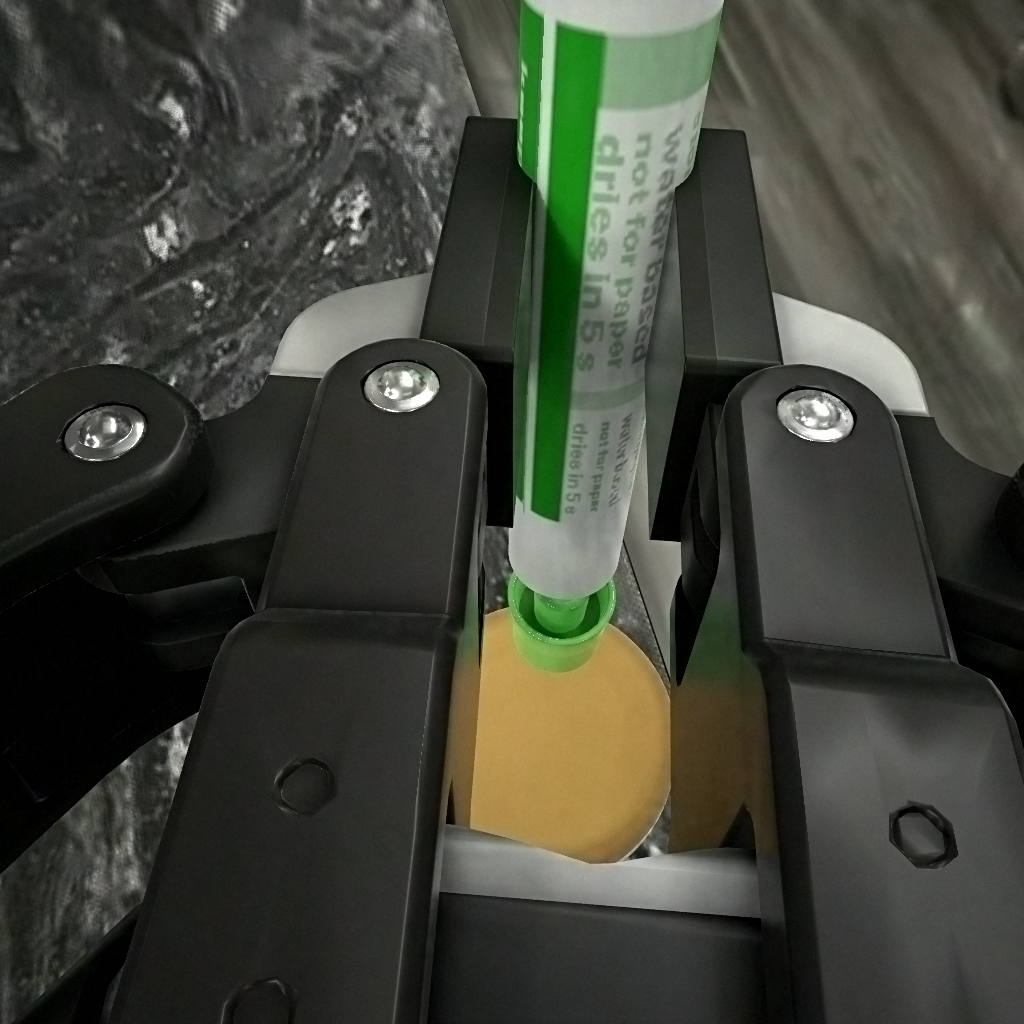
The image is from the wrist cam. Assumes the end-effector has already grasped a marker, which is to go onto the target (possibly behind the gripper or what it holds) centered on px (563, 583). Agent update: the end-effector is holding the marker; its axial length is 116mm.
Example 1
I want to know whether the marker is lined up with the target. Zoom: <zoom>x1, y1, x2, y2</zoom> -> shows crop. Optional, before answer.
<zoom>410, 380, 700, 670</zoom>
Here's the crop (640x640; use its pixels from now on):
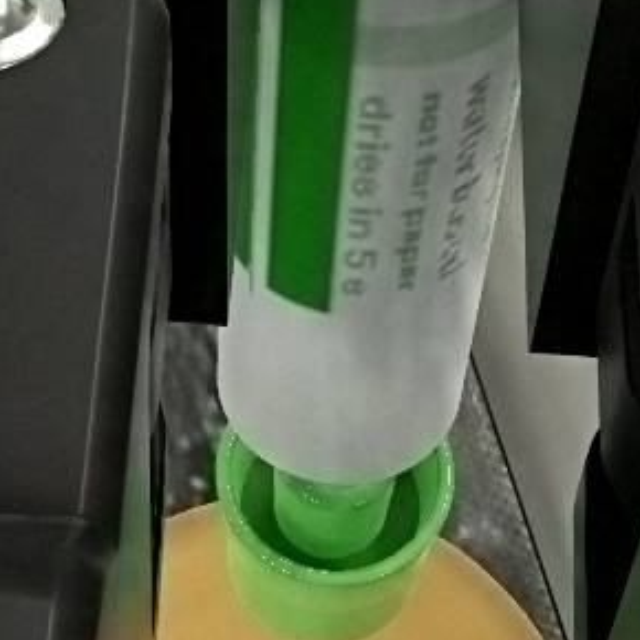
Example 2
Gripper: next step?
Swing the marker's tail end 14° toward the viewer, pivoting on its leading end. Then guide it straight on.
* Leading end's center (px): [338, 387]
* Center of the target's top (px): [337, 448]
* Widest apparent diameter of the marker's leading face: 243 px
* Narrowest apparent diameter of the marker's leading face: 196 px
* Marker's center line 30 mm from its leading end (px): [369, 85]
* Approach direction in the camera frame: [0.01, 0.41, 0.91]
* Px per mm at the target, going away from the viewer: 12.4
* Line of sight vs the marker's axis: 36°
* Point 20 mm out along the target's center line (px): [350, 348]
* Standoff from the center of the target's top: 13 mm
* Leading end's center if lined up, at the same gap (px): [345, 386]
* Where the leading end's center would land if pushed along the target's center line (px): [331, 449]
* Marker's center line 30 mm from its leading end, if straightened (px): [361, 192]
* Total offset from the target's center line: 1 mm
